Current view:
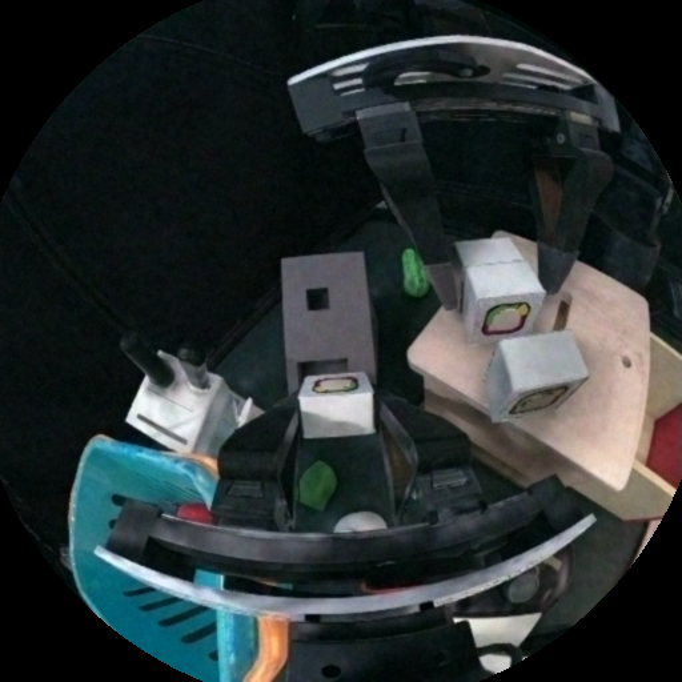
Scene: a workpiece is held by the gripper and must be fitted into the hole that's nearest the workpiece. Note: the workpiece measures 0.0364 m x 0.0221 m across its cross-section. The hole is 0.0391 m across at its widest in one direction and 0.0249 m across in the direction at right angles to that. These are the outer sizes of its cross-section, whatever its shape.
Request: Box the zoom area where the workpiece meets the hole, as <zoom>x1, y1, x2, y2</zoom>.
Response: <zoom>280, 310, 420, 450</zoom>
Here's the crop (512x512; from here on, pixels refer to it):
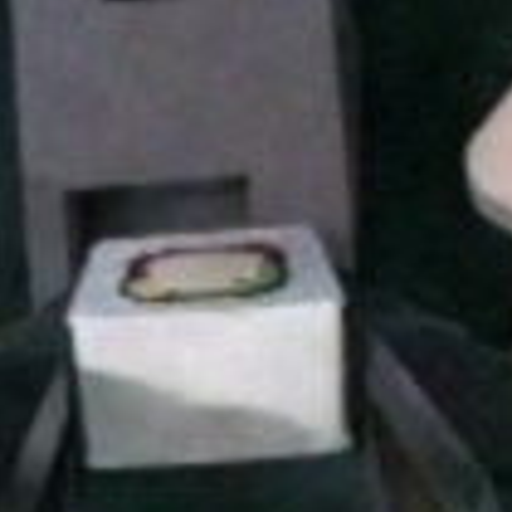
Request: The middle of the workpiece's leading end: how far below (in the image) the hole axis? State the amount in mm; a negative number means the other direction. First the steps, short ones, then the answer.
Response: Leading end at (207,295), hole at (159,242)
Gap along the axis ≈ 37.0 mm
Pushed straight in, it lands at (209,275)
Its miss has a component of 33.1 px toward the bottom of the picture
Scale that way ≈ 4.78 px/mm
Offset = 33.1 / 4.78 = 6.9 mm
Answer: 6.9
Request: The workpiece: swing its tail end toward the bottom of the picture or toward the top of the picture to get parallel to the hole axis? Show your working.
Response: Leading end at (207,295)
30 mm back along its center line: (210,369)
If it were straight, that would be at (205,321)
The difference has a component of 49.2 px toward the bottom of the picture
At about 7.15 px/mm, that's 49.2 / 7.15 = 6.9 mm
Its tail end leans asin(6.9 / 30) = 13° that way, so its leading end points toward the top of the picture
Answer: up
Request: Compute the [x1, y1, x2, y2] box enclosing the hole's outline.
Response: [62, 175, 258, 307]
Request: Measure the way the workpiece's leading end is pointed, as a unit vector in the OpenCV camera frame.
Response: [-0.03, -0.15, 0.99]
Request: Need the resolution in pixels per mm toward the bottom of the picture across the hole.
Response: 4.8
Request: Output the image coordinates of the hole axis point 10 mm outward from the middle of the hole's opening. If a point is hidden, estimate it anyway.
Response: (156,244)
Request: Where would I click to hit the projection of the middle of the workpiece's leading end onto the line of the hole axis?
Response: (146,254)
